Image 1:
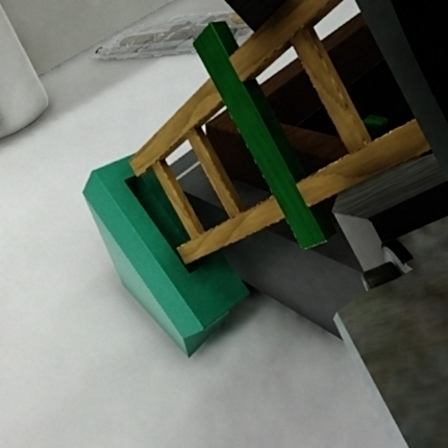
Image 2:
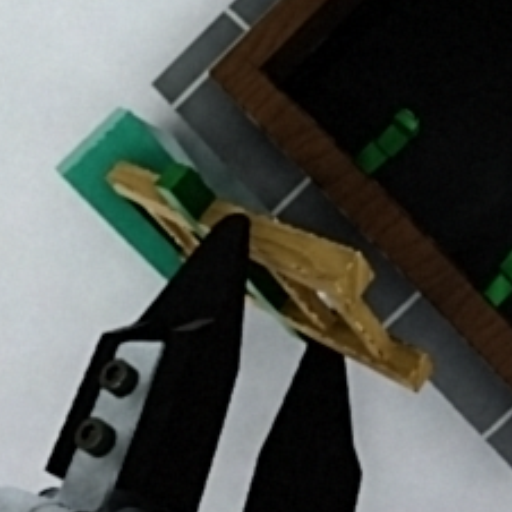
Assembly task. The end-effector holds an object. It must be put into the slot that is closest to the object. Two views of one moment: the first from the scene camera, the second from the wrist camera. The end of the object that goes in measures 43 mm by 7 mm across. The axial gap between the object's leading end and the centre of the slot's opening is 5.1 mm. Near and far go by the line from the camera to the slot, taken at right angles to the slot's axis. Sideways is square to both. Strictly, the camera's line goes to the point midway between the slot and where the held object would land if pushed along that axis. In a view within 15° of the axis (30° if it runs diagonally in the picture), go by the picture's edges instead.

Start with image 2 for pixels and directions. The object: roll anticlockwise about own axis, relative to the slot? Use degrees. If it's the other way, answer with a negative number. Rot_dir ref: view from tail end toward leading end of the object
-0.3
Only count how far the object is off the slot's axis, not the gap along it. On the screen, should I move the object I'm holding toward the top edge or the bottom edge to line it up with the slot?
bottom
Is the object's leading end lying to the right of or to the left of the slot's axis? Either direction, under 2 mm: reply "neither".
left
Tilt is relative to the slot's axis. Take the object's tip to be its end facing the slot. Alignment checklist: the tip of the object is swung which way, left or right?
left
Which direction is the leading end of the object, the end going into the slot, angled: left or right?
left
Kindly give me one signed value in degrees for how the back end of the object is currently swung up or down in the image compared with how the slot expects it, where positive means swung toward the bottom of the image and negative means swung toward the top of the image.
+2.1°
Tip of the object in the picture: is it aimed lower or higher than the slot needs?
higher
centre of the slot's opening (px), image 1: [163, 222]
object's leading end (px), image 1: [162, 210]
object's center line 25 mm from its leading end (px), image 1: [211, 176]
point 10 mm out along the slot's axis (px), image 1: [176, 208]
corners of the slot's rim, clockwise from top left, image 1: [123, 180], [138, 173], [203, 264], [189, 273]
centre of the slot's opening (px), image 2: [161, 216]
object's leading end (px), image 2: [156, 217]
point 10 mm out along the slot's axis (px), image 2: [171, 224]
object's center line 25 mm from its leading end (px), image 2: [202, 240]
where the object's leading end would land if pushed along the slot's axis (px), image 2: [151, 213]
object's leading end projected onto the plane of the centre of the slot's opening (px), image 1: [156, 217]
